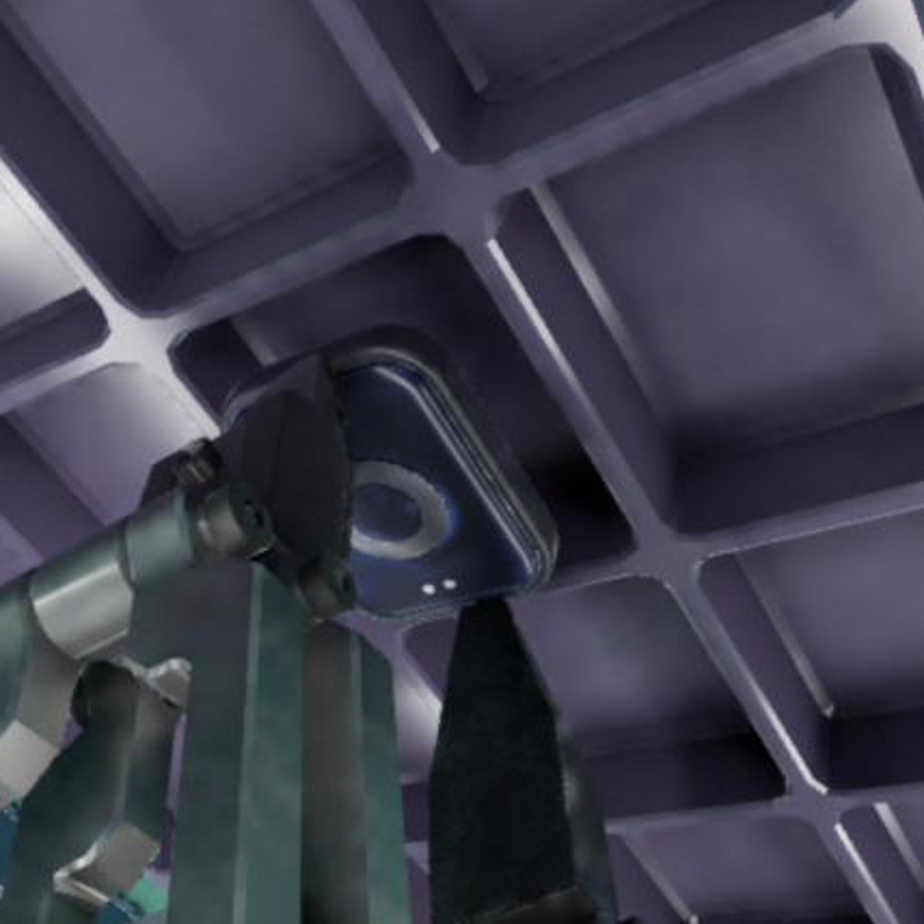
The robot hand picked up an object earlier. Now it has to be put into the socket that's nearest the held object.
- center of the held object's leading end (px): [398, 468]
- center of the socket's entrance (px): [404, 451]
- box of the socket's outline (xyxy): [154, 220, 649, 618]
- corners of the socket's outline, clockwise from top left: [154, 346], [446, 220], [649, 553], [374, 618]
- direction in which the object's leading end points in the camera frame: [0.20, -0.64, 0.74]
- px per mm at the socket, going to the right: 6.1
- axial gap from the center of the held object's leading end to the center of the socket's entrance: 7.1 mm
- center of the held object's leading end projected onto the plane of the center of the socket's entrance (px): [408, 439]
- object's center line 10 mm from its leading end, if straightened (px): [382, 510]
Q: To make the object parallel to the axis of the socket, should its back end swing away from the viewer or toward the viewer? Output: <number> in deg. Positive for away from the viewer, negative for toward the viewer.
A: 1
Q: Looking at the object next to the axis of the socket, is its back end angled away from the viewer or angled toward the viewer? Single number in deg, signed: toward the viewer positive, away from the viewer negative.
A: 1
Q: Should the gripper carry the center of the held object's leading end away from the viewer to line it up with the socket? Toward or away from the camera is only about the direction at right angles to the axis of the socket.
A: yes
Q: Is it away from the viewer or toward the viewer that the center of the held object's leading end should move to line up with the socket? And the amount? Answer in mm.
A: 2.6 mm away
